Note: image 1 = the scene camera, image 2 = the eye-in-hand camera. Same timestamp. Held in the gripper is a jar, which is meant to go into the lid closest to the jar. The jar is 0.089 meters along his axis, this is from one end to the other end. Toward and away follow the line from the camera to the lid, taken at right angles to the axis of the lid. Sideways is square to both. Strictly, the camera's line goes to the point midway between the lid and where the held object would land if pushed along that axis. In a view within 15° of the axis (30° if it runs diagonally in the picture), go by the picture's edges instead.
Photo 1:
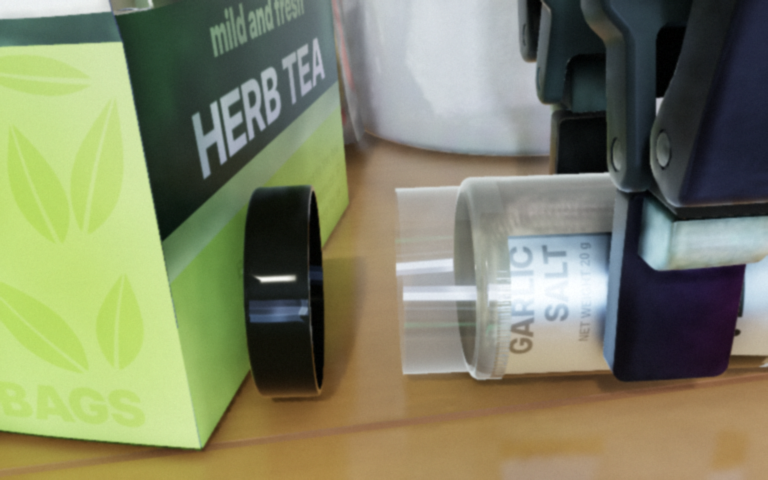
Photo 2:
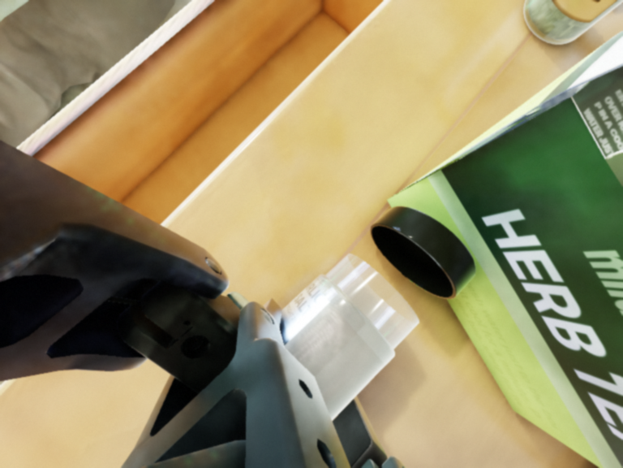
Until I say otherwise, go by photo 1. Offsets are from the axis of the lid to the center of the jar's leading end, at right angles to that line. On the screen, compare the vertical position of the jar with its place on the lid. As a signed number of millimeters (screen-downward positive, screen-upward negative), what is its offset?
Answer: -1.2 mm

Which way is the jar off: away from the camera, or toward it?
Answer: toward
